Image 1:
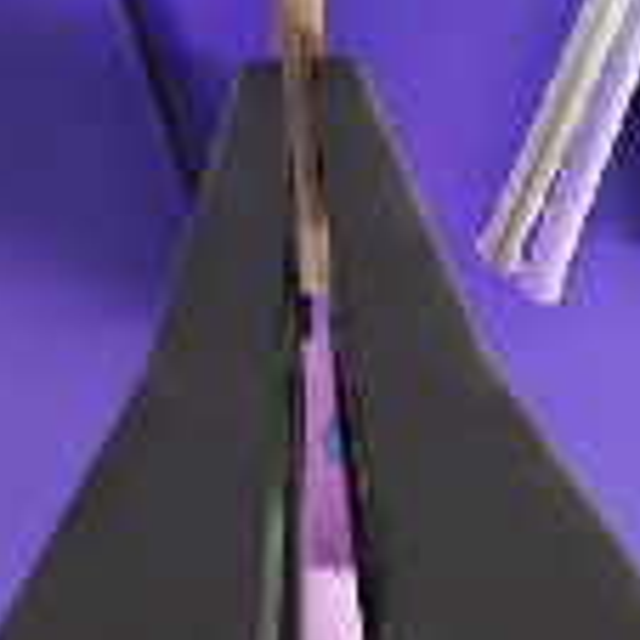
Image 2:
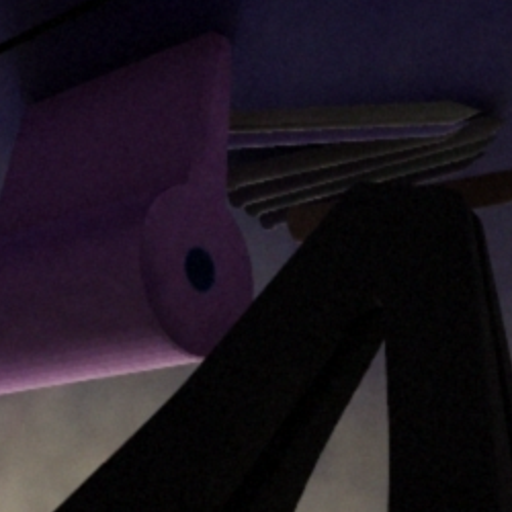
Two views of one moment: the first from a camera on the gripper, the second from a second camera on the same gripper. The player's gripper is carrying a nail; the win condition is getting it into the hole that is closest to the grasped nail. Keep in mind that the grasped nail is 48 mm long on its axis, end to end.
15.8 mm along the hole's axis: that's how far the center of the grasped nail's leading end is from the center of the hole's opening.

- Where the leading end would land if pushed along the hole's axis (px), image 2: (199, 247)
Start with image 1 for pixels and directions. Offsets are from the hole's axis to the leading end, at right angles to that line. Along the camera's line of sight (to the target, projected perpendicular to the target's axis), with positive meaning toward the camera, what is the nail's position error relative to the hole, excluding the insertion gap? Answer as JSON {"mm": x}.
{"mm": -3}
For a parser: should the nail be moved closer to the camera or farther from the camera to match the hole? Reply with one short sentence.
It should be moved closer to the camera.
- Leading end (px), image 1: (315, 272)
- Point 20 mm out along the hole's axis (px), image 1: (313, 261)
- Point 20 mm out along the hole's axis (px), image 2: (322, 240)
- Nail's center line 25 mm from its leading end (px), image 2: (484, 190)
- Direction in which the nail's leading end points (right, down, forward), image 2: [-0.88, 0.19, 0.43]
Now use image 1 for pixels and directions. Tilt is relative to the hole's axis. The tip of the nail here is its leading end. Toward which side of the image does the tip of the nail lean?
Left
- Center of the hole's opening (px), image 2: (200, 269)
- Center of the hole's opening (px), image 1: (360, 435)
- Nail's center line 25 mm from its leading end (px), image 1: (297, 22)
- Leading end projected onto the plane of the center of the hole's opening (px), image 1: (351, 407)
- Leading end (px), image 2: (293, 224)
